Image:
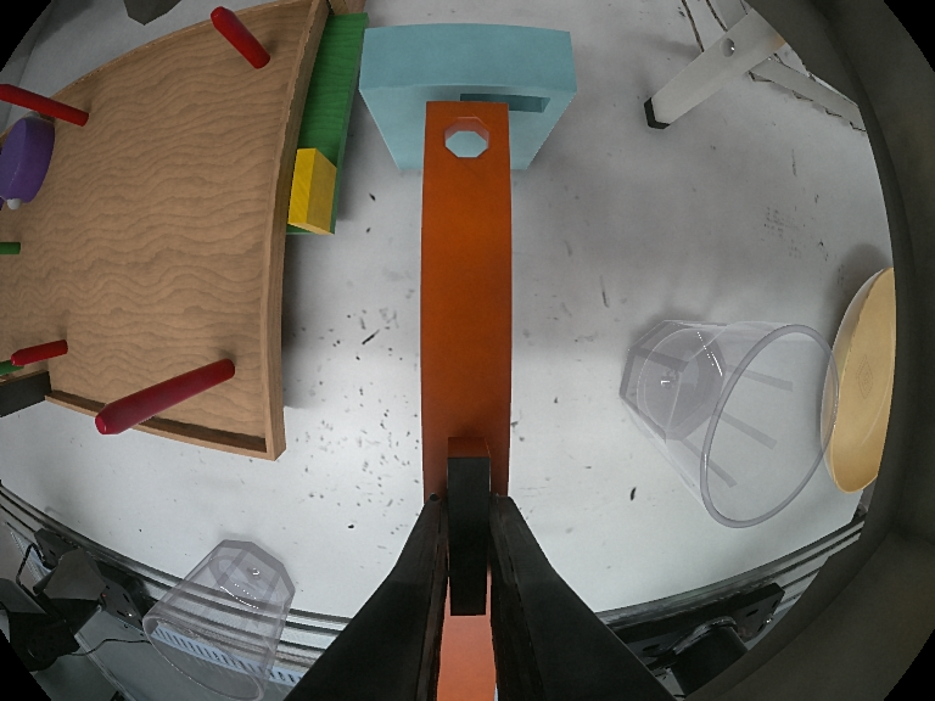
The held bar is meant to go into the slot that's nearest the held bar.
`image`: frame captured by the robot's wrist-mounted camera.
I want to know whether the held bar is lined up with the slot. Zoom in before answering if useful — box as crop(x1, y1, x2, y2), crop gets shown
crop(290, 0, 730, 440)
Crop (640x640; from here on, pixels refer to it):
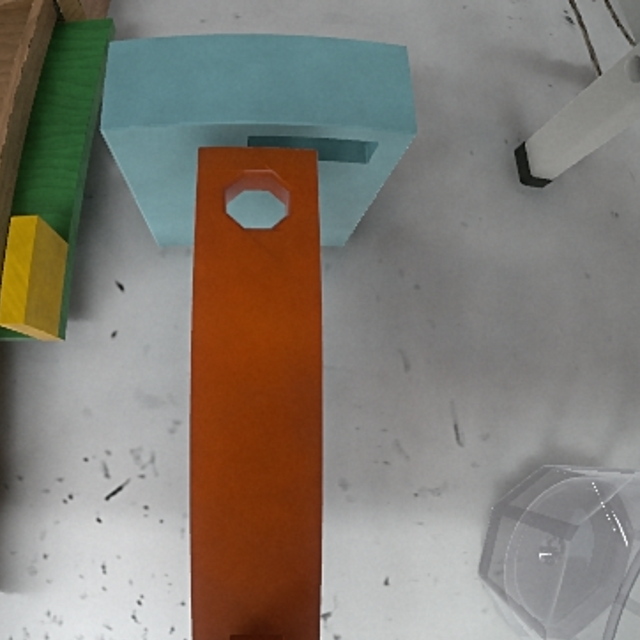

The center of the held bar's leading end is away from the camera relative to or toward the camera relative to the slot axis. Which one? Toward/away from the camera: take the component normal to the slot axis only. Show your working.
Leading end at [257, 156], slot at [311, 149]
Gap along the axis ≈ 3.5 mm
Pushed straight in, it lands at [256, 142]
Its miss has a component of 7.2 px toward the camera
Scale that way ≈ 2.08 px/mm
Offset = 7.2 / 2.08 = 3.5 mm
Answer: toward

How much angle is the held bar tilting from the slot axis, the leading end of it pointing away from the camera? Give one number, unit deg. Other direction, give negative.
6

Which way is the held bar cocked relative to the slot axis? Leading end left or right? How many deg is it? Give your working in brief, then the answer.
Leading end at [257, 156]
50 mm back along its center line: [256, 385]
If it were straight, that would be at [259, 388]
The difference has a component of 1.4 px left
At about 5.22 px/mm, that's 1.4 / 5.22 = 0.3 mm
Its rear end leans asin(0.3 / 50) = 0° that way
Answer: 0°

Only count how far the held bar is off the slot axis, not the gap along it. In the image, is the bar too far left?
Yes

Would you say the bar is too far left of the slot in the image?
Yes

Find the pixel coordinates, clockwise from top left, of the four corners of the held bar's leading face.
[198, 146], [317, 149], [312, 168], [200, 165]

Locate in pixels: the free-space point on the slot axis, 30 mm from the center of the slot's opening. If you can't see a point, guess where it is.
[315, 276]

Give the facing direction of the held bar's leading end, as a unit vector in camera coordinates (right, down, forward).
[0.00, -1.00, -0.07]

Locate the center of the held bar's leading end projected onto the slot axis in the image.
[311, 162]
